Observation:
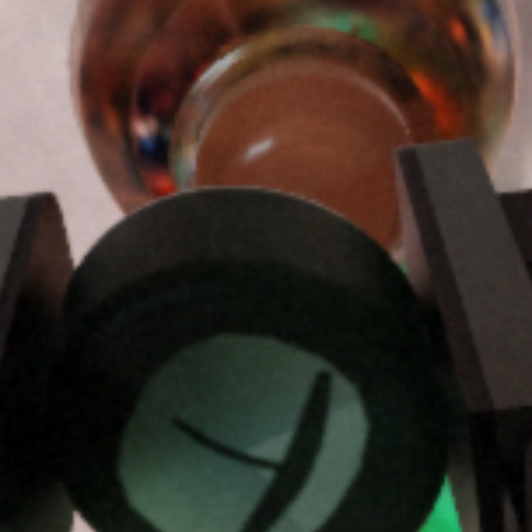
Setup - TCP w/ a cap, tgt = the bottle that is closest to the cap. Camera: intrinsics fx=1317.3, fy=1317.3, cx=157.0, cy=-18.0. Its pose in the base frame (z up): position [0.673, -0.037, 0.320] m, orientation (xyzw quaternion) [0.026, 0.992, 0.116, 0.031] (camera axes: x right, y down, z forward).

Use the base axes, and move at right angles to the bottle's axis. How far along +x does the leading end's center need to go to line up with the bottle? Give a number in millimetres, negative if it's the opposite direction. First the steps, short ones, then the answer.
Move right ≈ 7.6 mm, along [-1.00, -0.04, 0.00]
Move farther from the camera ≈ 3.7 mm, along [-0.04, 1.00, 0.00]
x: 7.6 × -1.0 + 3.7 × -0.04 = -7.7 mm
Answer: -7.7

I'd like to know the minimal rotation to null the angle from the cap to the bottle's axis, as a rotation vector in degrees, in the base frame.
[3, -1, 0]

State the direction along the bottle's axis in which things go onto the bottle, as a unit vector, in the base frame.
[0.00, 0.00, -1.00]

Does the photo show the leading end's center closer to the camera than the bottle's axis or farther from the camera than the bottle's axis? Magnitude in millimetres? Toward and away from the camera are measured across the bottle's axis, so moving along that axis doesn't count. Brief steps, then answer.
Leading end at (241, 334), bottle at (308, 202)
Gap along the axis ≈ 35.9 mm
Pushed straight on, it lands at (239, 176)
Its miss has a component of 30.5 px closer to the camera
Scale that way ≈ 8.34 px/mm
Offset = 30.5 / 8.34 = 3.7 mm
Answer: 3.7 mm closer

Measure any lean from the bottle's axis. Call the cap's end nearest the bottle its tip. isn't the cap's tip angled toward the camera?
yes

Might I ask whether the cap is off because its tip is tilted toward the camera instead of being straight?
Yes

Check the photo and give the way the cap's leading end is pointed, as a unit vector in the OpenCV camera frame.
[0.07, -0.29, 0.95]

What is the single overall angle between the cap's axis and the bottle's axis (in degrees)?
4
